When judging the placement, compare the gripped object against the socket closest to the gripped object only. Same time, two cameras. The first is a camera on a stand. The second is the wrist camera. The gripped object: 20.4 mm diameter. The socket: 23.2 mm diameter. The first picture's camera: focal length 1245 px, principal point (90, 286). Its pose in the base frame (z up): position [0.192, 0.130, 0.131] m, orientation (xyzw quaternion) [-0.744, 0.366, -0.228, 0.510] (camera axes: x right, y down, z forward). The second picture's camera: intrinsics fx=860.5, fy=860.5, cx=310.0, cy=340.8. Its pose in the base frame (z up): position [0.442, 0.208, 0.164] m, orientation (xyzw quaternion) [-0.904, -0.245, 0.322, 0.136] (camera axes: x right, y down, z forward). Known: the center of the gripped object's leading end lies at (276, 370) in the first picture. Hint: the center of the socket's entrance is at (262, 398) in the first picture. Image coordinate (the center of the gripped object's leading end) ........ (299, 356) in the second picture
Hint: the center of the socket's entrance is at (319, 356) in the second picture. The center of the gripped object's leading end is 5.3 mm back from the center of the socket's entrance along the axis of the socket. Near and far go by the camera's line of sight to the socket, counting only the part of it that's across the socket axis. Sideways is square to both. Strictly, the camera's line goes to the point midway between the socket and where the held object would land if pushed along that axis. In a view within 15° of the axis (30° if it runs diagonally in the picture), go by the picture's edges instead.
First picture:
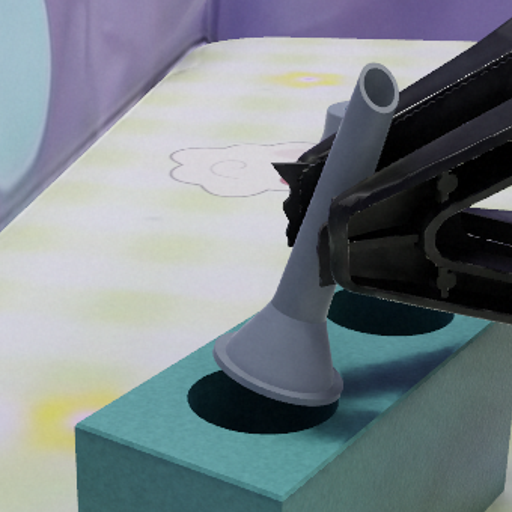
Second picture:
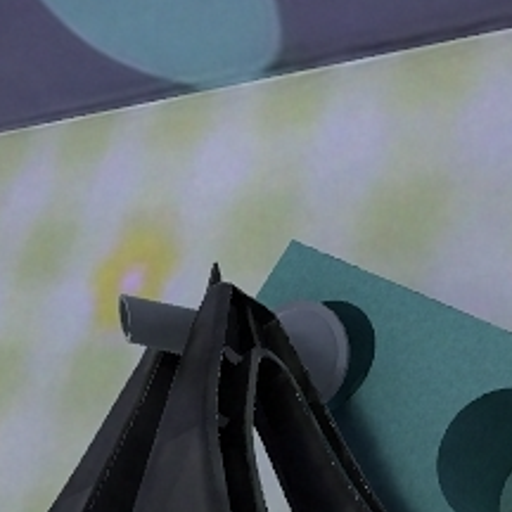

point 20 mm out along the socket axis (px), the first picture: (264, 278)
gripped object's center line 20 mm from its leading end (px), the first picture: (319, 252)
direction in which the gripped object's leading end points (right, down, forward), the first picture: [-0.25, 0.89, 0.39]
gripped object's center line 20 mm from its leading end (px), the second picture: (234, 342)
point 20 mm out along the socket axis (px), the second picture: (259, 310)
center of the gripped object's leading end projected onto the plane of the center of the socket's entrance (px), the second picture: (314, 367)
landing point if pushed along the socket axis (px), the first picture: (276, 401)

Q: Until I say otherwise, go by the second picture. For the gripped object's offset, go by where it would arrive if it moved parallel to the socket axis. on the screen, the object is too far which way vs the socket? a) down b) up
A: a

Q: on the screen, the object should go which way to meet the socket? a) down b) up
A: b

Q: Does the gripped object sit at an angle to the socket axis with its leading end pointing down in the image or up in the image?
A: up

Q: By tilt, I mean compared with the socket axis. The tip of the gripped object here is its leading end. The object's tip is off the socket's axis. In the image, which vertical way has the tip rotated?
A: Up

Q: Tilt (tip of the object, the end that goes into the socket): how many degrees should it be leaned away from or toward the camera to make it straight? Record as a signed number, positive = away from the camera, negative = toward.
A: -11°
